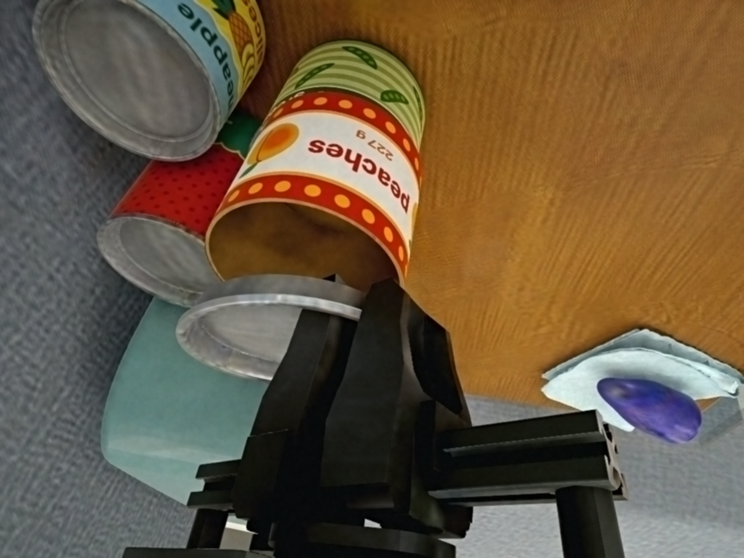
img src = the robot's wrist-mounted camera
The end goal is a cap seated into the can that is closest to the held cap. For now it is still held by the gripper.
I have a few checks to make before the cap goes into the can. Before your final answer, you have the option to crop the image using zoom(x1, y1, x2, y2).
zoom(140, 150, 520, 530)
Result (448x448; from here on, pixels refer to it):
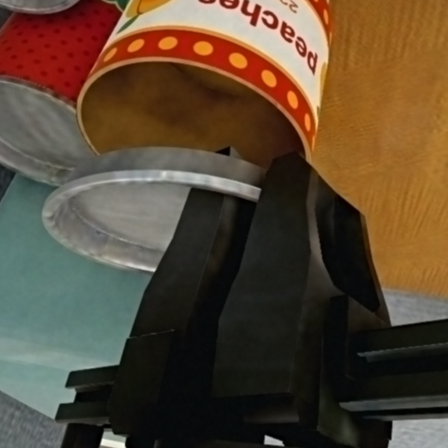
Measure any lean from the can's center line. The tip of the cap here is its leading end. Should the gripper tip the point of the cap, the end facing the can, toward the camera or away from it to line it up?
Away from it
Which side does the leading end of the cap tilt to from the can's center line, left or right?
left
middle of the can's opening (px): (193, 146)
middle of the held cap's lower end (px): (188, 207)
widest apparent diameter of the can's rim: 233 px
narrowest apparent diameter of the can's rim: 133 px
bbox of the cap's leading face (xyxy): [64, 146, 305, 248]
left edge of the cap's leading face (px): (64, 187)
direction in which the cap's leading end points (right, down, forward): [0.05, -0.86, 0.50]
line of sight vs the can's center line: 55°
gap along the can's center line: 18.5 mm
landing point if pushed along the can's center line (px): (206, 150)
